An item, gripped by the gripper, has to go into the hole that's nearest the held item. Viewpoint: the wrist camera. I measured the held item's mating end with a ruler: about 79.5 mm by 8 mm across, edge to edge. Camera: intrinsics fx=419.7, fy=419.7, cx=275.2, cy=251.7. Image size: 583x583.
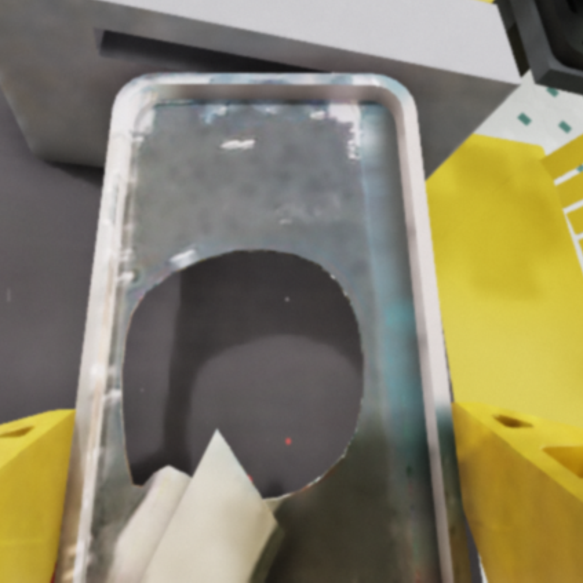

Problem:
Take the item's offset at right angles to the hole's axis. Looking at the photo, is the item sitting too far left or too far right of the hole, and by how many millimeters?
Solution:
Too far right, 5.5 mm
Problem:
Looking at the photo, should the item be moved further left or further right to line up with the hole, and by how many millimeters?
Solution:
Further left, 5.5 mm
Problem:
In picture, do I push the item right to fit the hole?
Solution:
No
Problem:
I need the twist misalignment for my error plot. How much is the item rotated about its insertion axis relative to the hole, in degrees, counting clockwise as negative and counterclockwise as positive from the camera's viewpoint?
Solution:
12°
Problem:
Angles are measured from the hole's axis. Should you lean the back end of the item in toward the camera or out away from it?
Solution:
toward
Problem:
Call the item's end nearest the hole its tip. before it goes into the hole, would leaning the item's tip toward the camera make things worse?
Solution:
yes
